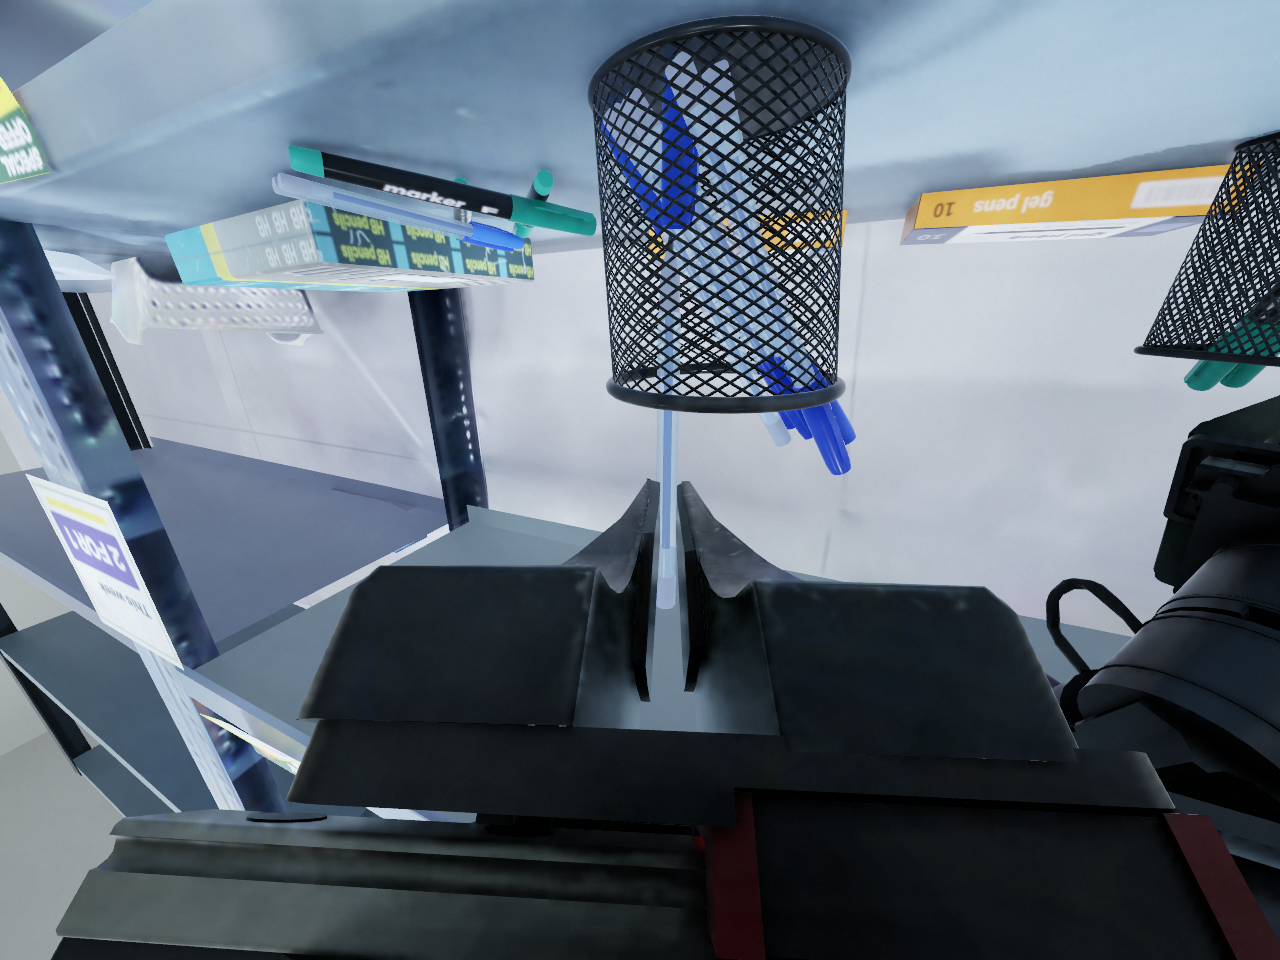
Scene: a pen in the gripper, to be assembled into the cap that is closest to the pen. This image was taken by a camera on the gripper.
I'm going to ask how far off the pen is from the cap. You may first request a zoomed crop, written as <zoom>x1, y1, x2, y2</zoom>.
<zoom>620, 210, 740, 330</zoom>
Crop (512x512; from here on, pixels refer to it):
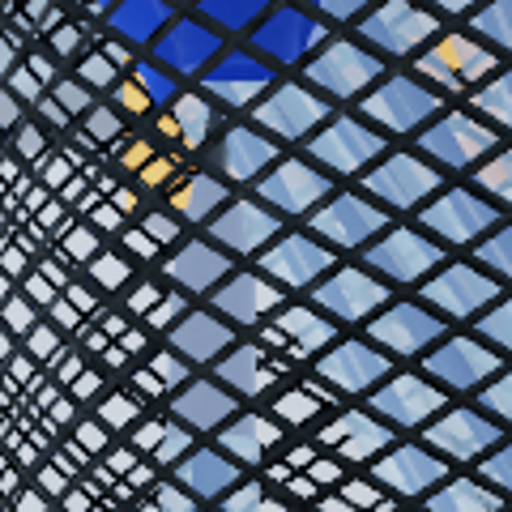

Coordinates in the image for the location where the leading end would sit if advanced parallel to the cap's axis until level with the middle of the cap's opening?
[216, 72]

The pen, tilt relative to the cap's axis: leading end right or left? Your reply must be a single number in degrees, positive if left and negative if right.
-1

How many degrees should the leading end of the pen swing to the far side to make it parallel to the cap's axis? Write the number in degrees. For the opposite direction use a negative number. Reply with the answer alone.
-12

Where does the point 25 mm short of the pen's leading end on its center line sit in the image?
[210, 445]

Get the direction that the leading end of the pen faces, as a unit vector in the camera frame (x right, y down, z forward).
[0.00, -0.99, -0.17]

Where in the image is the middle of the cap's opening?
[241, 72]

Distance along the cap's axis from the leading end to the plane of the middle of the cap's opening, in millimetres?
1.4 mm

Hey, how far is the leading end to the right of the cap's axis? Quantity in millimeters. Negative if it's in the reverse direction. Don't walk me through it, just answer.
-1.9

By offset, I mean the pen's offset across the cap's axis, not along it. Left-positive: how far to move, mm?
-1.9 mm

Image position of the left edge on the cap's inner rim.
[190, 74]

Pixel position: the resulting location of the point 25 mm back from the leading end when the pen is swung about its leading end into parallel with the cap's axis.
[215, 451]

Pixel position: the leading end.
[216, 94]

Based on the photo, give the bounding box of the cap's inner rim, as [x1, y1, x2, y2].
[191, 63, 291, 81]
